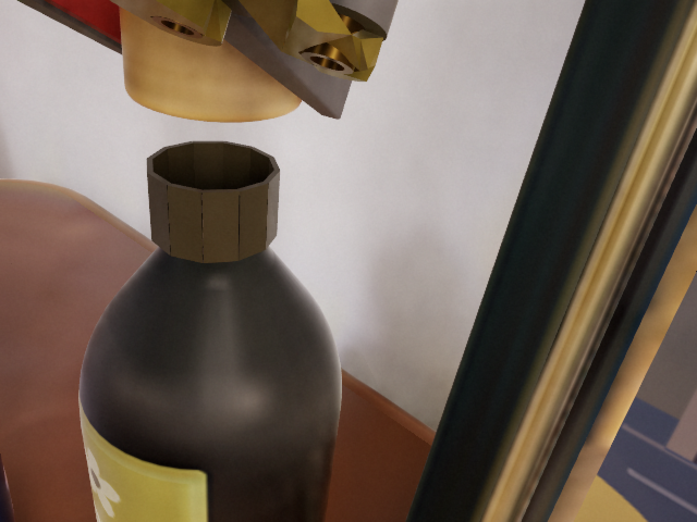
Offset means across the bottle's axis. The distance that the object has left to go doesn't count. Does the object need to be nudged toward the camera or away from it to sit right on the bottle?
Away from it
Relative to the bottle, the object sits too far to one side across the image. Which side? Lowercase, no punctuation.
right
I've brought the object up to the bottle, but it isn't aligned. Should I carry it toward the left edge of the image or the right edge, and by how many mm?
The left edge, 0.7 mm
